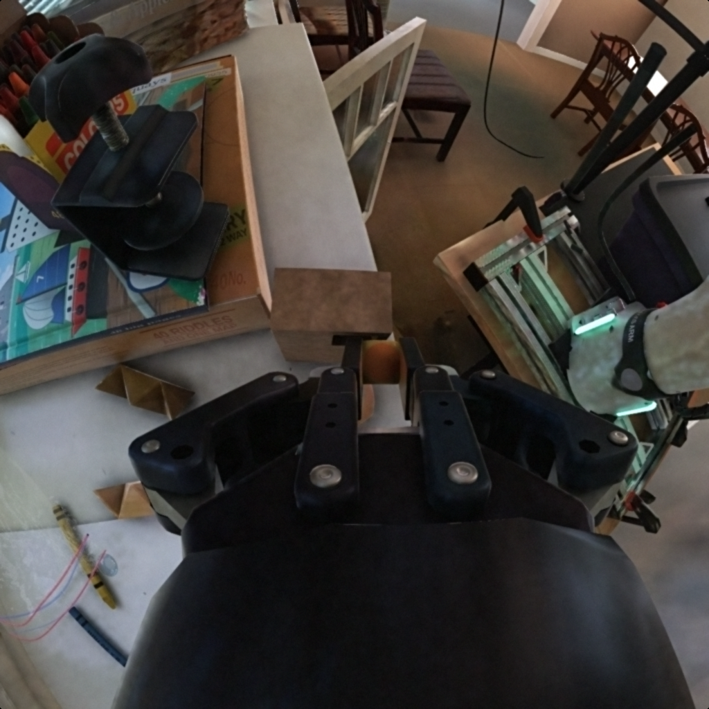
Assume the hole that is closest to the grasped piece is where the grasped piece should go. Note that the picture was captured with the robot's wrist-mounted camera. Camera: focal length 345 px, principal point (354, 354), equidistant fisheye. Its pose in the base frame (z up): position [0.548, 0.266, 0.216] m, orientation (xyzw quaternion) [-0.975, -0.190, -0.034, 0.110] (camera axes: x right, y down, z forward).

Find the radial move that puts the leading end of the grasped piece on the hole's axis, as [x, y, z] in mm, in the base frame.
[-10.0, -3.9, -5.9]
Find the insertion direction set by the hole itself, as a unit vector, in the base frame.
[-0.36, 0.93, 0.00]
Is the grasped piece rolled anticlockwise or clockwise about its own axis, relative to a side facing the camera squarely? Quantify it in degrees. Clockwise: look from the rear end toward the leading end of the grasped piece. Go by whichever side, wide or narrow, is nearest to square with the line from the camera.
Clockwise, 11°
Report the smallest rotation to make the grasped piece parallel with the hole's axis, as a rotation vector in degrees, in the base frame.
[-7, -3, 0]
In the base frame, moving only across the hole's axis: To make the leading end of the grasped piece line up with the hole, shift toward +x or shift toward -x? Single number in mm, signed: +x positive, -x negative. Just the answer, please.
-10
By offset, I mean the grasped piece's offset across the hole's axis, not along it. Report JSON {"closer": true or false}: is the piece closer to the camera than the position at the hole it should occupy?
{"closer": true}
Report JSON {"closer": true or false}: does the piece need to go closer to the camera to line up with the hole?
{"closer": false}
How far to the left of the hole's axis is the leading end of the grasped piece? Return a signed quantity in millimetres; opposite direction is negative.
-11
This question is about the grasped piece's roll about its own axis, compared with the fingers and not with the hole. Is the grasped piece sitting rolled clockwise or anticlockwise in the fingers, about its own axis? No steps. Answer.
Clockwise
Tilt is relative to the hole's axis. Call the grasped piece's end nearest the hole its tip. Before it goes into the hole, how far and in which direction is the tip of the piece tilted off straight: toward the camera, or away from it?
7° toward the camera
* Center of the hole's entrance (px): (353, 341)
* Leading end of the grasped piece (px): (378, 342)
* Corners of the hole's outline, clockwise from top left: (333, 334), (378, 336), (371, 346), (331, 345)
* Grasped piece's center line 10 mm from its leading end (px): (378, 364)
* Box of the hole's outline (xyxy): [331, 334, 378, 346]
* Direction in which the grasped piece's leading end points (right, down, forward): [0.01, -1.00, 0.08]
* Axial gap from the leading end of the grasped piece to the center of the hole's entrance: 2 mm
